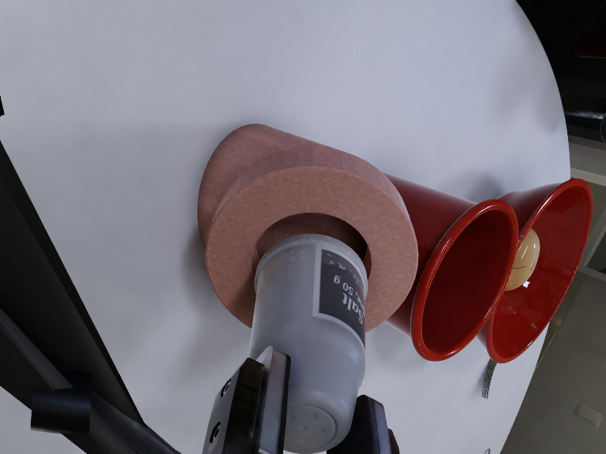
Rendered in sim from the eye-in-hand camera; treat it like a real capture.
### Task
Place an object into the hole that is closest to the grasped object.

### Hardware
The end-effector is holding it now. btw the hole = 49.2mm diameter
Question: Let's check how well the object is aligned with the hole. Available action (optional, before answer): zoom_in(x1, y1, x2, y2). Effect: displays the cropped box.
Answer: zoom_in(120, 100, 450, 430)
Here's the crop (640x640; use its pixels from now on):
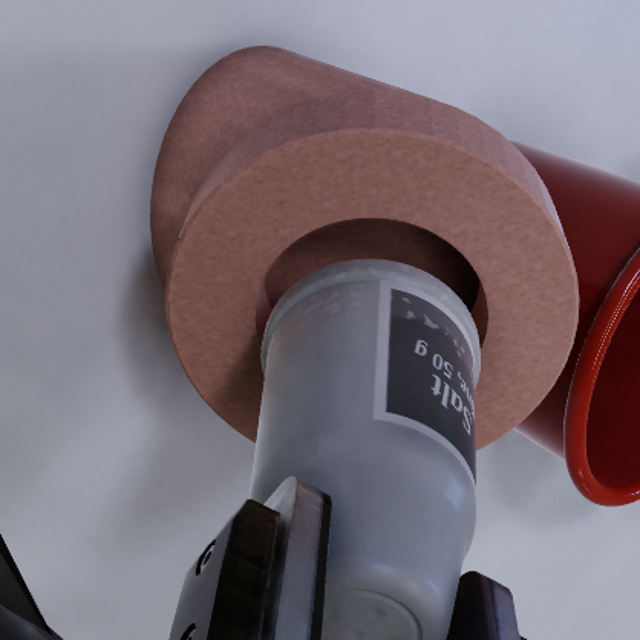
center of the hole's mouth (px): (371,320)
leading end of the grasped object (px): (371,348)
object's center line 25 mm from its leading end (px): (366,425)
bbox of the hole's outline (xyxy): [255, 218, 487, 412]
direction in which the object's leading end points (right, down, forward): [0.05, -0.49, 0.87]
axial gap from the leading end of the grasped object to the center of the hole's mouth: 1.6 mm
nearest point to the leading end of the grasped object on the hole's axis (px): (371,324)
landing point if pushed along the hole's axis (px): (371,344)
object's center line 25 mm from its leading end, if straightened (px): (370,425)
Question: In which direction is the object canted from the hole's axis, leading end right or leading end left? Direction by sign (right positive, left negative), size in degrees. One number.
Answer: 1
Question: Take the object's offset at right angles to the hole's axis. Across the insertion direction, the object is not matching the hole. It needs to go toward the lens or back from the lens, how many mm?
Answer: Toward the lens, 6.1 mm.
